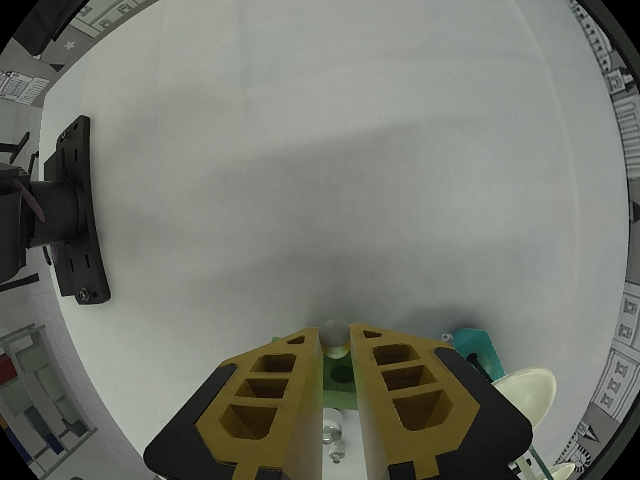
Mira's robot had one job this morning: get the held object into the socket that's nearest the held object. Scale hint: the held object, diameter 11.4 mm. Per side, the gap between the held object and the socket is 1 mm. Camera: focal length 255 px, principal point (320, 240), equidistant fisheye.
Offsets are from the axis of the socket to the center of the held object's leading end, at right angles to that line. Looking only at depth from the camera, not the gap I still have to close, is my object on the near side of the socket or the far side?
It's on the far side.
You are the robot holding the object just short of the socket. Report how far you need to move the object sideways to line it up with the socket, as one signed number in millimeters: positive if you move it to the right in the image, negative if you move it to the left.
+3.0 mm
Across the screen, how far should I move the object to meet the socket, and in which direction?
3.0 mm to the right
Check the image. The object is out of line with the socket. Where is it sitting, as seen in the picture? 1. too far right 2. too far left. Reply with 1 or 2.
2
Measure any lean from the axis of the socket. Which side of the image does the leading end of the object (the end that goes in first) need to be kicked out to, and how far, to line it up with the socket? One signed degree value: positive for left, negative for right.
3°
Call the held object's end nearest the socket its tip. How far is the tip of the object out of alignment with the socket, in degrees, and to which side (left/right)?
3 degrees, right
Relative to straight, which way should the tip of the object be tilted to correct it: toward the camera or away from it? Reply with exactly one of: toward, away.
toward
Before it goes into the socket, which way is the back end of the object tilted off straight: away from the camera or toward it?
The back end is tilted 2° toward the camera.
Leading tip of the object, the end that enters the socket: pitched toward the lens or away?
Away
